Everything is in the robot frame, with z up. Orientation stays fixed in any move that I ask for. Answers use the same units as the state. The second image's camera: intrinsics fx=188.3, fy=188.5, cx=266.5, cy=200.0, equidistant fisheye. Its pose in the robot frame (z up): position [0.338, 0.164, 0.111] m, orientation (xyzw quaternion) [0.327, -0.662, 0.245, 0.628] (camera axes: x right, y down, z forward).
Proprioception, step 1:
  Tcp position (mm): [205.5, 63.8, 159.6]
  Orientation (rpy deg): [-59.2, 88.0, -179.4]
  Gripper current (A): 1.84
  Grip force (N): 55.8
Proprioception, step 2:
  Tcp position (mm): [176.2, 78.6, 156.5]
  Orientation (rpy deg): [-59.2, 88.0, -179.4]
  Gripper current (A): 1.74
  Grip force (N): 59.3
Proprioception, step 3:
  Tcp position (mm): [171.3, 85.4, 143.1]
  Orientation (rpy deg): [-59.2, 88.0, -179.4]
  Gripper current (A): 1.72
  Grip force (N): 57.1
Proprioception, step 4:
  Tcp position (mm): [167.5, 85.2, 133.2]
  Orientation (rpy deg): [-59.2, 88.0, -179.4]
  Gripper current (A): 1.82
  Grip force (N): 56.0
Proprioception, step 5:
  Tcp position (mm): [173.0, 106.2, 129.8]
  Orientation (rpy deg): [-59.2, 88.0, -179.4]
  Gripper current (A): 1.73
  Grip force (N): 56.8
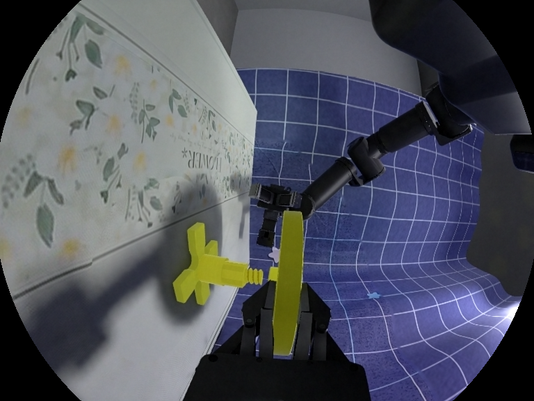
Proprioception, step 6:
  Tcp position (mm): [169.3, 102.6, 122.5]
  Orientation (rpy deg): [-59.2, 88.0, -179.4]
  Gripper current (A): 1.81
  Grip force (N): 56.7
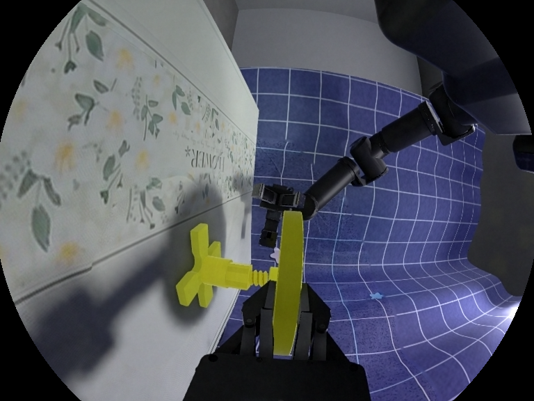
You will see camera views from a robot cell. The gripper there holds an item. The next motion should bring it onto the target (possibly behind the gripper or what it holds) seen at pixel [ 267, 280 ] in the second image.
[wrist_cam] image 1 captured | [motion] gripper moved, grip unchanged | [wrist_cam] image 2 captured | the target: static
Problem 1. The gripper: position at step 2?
[176.2, 78.6, 156.5]
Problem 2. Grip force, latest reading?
56.7 N
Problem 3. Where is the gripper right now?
[169.3, 102.6, 122.5]
